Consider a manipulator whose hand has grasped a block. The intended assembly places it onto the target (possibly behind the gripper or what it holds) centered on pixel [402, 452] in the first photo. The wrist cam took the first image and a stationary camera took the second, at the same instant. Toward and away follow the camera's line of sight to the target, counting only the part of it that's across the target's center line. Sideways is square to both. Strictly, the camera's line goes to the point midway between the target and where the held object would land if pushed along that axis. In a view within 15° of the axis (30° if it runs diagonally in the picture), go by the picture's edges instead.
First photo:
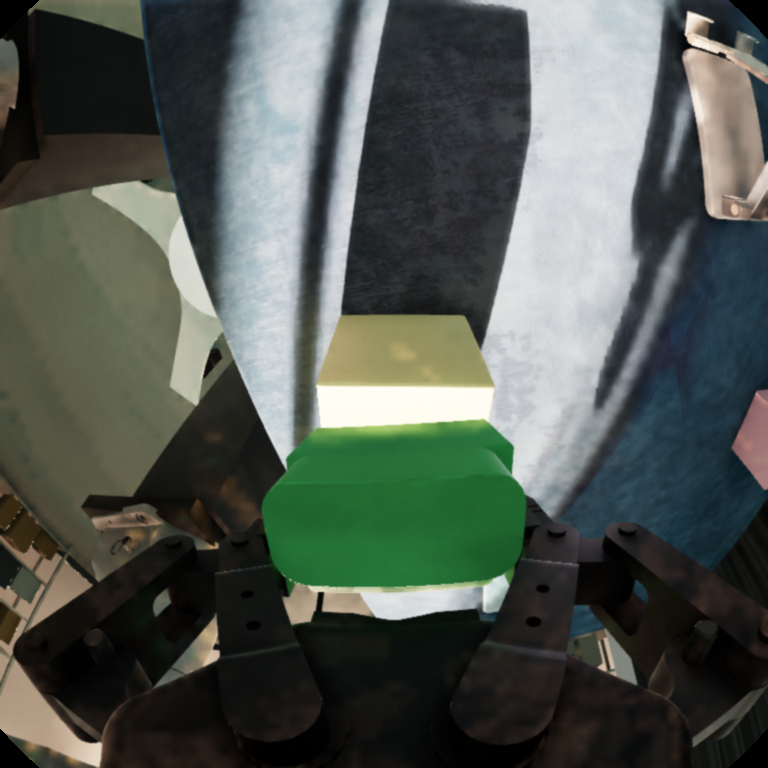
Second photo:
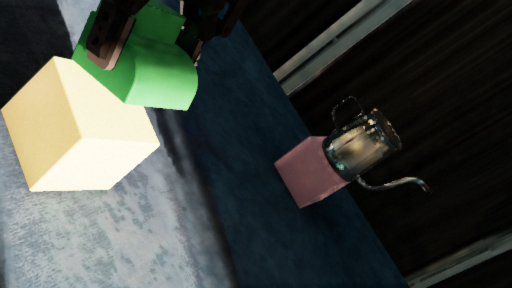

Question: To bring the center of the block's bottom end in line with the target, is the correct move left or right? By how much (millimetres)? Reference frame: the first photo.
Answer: 0.3 mm right

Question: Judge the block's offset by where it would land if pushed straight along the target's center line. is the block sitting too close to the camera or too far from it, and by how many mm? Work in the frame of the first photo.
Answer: too far from the camera, 3.1 mm

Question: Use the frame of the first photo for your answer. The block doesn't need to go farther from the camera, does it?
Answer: No, it doesn't.

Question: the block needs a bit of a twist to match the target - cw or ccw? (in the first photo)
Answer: cw

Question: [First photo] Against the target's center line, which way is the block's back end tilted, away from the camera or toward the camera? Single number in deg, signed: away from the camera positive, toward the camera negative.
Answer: -25
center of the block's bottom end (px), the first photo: (400, 500)
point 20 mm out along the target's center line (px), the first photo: (401, 486)
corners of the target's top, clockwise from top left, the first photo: (310, 382), (496, 384), (471, 503), (330, 500)
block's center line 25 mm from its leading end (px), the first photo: (399, 531)
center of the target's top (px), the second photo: (109, 102)
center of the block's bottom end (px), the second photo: (131, 85)
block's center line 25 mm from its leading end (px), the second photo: (145, 54)
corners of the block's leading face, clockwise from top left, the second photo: (66, 57), (136, 70), (190, 111), (124, 105)
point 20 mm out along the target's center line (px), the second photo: (125, 86)
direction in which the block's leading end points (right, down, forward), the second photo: [-0.48, 0.84, 0.26]
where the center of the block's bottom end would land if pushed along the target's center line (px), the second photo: (110, 105)
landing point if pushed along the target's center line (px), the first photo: (401, 457)

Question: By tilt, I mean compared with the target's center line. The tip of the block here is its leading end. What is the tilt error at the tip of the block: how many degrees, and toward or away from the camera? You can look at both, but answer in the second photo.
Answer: 16° toward the camera

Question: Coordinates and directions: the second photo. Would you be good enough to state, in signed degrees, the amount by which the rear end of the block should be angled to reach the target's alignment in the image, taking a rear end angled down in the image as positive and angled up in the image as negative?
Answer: +20°
